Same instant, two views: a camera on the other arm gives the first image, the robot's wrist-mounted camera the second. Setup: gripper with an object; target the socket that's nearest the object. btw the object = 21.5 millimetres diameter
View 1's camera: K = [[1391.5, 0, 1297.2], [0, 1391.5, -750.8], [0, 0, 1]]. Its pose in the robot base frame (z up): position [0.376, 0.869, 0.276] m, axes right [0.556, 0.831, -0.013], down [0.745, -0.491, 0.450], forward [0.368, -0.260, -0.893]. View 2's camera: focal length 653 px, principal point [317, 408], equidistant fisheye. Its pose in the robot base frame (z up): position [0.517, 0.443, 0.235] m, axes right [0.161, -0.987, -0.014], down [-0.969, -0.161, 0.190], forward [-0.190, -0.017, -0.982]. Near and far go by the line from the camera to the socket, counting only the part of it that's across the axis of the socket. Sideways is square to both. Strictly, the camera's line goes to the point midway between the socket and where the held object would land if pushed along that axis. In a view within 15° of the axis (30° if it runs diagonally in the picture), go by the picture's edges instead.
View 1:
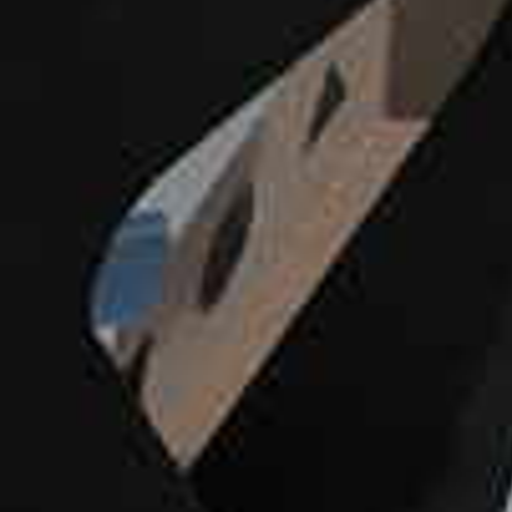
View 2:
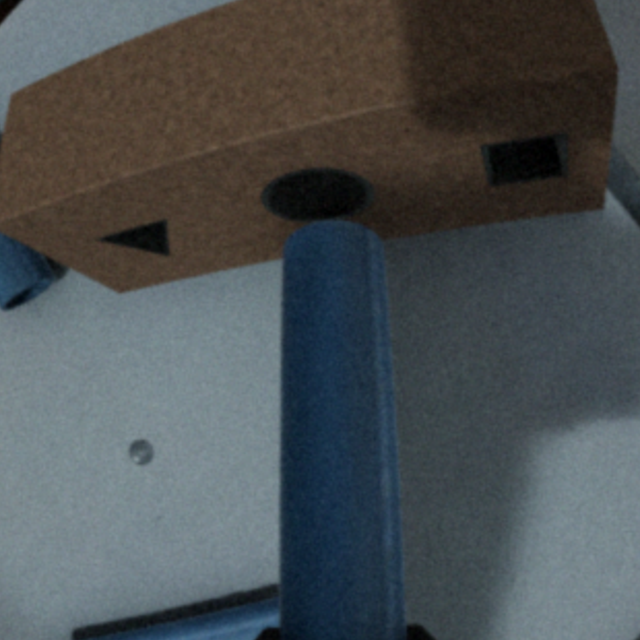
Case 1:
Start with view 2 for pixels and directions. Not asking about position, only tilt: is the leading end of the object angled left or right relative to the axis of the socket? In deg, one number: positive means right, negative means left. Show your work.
Leading end at [333, 250]
50 mm back along its center line: [339, 478]
If it were straight, that would be at [345, 487]
The difference has a component of 5.7 px left
At about 5.32 px/mm, that's 5.7 / 5.32 = 1.1 mm
Its back end leans asin(1.1 / 50) = 1° that way, so its leading end points right
So: 1
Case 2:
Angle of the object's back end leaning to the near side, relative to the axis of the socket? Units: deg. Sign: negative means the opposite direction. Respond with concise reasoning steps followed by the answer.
If it were straight, the object would be seen about 66° from end-on
It's seen about 54° from end-on
Its back end leans 66 - 54 = 12° to the near side, so its leading end points to the far side
So: 12
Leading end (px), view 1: [149, 263]
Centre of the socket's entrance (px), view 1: [226, 248]
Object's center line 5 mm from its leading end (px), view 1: [123, 268]
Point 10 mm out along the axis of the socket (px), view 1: [178, 249]
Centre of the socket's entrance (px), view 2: [317, 197]
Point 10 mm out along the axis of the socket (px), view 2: [319, 236]
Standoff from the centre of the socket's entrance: 14.3 mm
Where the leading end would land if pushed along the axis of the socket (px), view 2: [329, 192]
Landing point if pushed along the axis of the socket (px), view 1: [219, 261]
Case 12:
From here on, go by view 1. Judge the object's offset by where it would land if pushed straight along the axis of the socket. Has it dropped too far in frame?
Yes
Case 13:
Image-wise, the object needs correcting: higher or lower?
Higher
